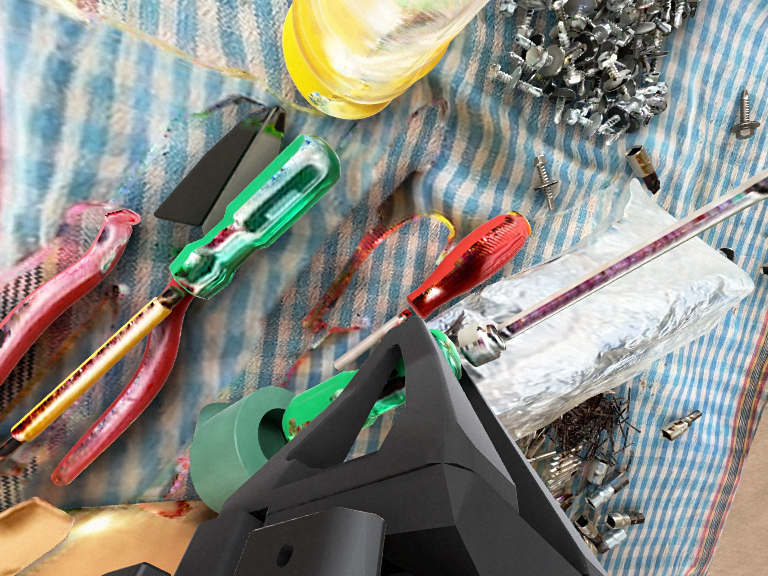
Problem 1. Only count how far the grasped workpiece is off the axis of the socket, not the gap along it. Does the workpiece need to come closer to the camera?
Yes.
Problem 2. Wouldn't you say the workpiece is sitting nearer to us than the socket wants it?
No
